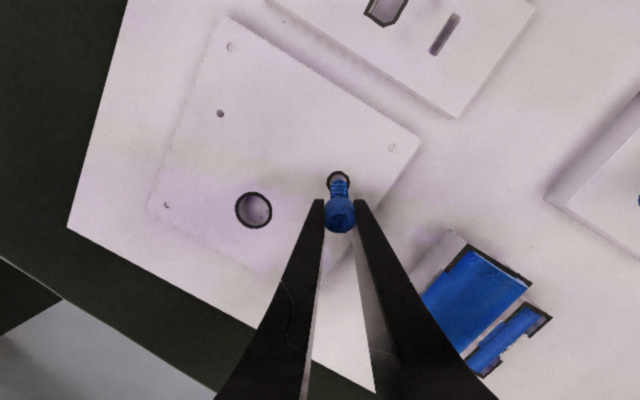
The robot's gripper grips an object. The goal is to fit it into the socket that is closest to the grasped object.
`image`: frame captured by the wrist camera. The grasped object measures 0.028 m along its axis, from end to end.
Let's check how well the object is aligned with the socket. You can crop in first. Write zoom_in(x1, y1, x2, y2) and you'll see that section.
zoom_in(290, 140, 390, 240)
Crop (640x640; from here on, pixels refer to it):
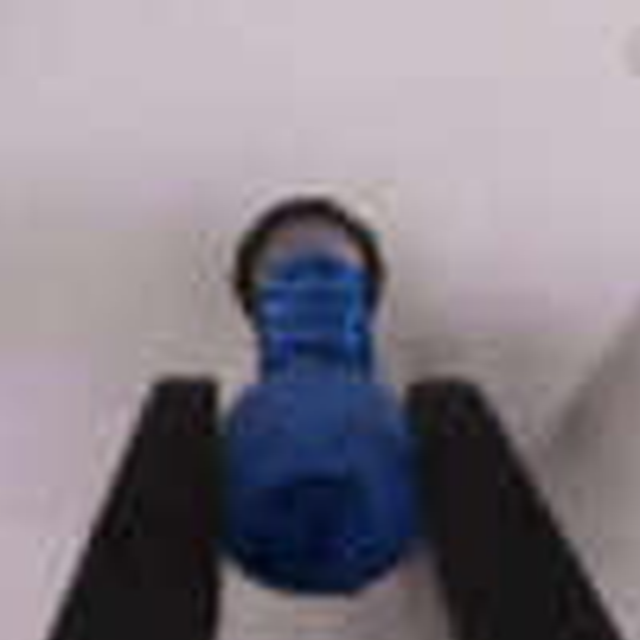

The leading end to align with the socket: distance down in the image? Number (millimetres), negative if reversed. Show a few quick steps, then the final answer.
Leading end at [313, 296], socket at [307, 276]
Gap along the axis ≈ 8.0 mm
Pushed straight in, it lands at [313, 276]
Its miss has a component of 0.2 px down in the image
Scale that way ≈ 12.1 px/mm
Offset = 0.2 / 12.1 = 0.0 mm
Answer: 0.0

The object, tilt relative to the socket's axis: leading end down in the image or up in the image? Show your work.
Leading end at [313, 296]
20 mm back along its center line: [316, 444]
If it were straight, that would be at [313, 359]
The difference has a component of 88.6 px down in the image
At about 15.12 px/mm, that's 88.6 / 15.12 = 5.9 mm
Its rear end leans asin(5.9 / 20) = 17° that way, so its leading end points up in the image
Answer: Up
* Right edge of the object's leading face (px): [368, 296]
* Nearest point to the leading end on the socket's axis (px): [307, 296]
